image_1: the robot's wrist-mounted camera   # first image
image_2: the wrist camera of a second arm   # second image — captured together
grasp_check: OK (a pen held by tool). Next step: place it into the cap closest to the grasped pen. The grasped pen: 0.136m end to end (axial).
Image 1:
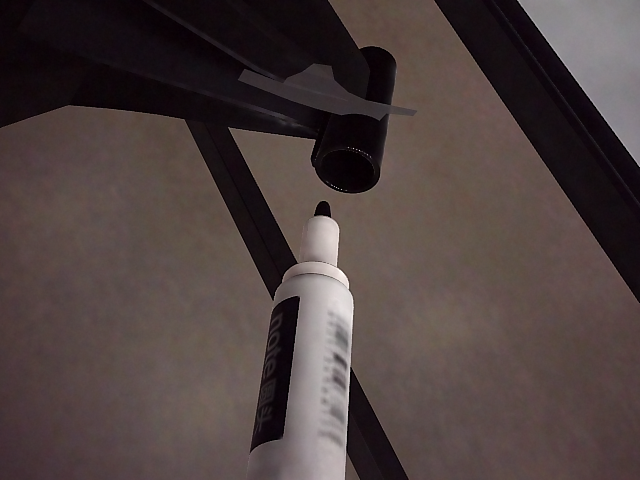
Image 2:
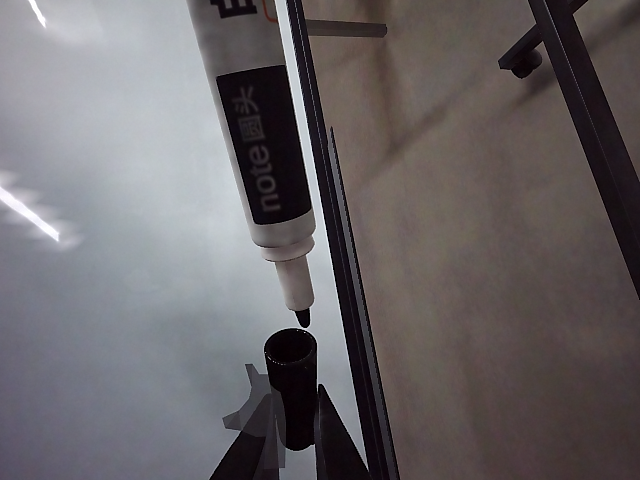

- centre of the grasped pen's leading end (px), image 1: (324, 202)
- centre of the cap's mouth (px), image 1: (346, 171)
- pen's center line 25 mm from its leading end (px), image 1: (314, 292)
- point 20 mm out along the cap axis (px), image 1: (328, 242)
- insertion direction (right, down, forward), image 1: [0.20, -0.76, 0.62]
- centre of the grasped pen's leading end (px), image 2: (306, 327)
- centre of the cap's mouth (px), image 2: (290, 345)
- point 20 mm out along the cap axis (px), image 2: (285, 283)
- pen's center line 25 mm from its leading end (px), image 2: (285, 239)
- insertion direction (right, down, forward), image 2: [0.02, 0.89, 0.45]
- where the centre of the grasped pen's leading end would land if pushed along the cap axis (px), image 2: (307, 348)
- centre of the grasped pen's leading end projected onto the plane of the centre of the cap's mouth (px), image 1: (330, 178)
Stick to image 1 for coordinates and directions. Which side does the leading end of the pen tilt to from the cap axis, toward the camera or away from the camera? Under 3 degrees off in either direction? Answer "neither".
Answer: away
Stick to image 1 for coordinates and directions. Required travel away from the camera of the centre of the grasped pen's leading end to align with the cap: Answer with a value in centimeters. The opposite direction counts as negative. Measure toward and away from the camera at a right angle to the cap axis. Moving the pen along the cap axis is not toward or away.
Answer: -0.35
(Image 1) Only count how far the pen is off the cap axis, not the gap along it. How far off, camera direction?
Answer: 3.5 mm too far from the camera.
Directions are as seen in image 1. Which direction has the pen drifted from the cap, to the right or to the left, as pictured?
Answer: It has drifted to the left.
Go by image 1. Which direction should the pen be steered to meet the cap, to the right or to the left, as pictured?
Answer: It should be steered to the right.
